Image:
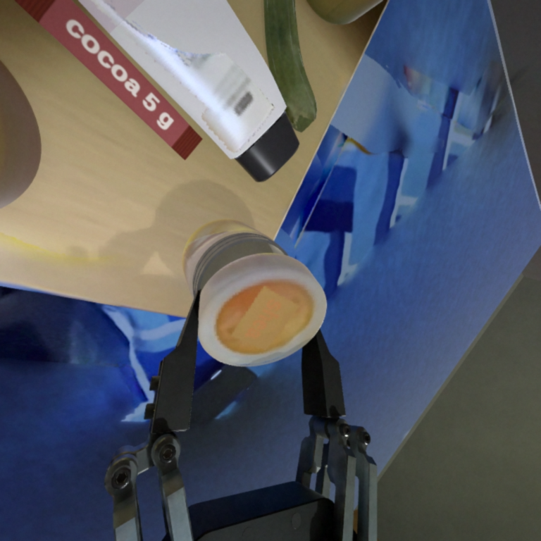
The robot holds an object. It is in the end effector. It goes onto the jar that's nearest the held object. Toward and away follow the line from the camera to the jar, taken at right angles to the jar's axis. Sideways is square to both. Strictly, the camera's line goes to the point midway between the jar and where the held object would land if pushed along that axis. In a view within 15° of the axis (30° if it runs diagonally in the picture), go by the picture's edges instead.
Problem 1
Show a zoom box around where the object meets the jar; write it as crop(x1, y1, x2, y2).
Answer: crop(170, 210, 360, 400)
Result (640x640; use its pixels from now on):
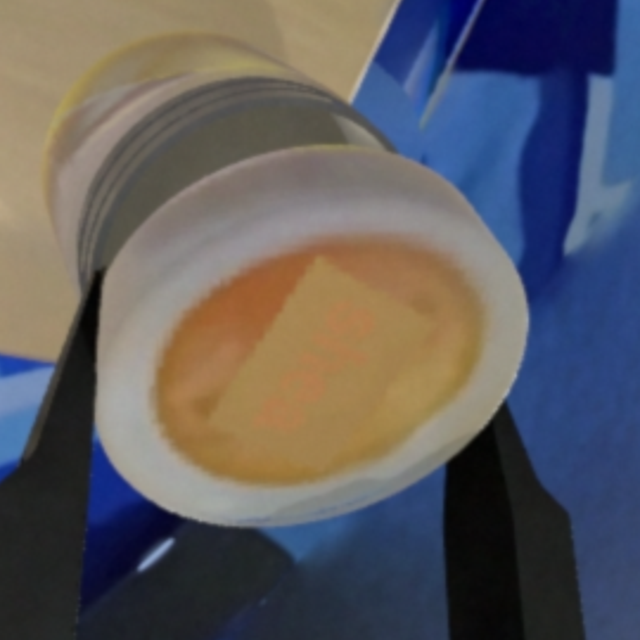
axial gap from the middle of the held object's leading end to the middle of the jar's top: 10 mm
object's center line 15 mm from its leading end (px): (325, 384)
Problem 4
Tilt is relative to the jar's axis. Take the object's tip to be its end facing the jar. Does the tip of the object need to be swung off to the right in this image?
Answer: No.
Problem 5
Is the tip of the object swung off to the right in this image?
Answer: Yes.
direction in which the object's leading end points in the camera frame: [-0.27, -0.54, 0.80]
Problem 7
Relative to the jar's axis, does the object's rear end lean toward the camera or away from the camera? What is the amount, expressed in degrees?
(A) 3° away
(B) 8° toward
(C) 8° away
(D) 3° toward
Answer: A
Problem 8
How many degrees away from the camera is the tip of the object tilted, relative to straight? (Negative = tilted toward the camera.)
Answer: -3°
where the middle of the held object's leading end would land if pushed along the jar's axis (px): (282, 295)
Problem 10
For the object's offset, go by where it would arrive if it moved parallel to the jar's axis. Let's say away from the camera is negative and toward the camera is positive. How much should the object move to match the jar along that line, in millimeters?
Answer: +7 mm
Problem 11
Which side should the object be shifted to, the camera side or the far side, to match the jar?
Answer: The camera side, 7 mm.
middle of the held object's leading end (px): (303, 321)
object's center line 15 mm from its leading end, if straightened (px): (341, 368)
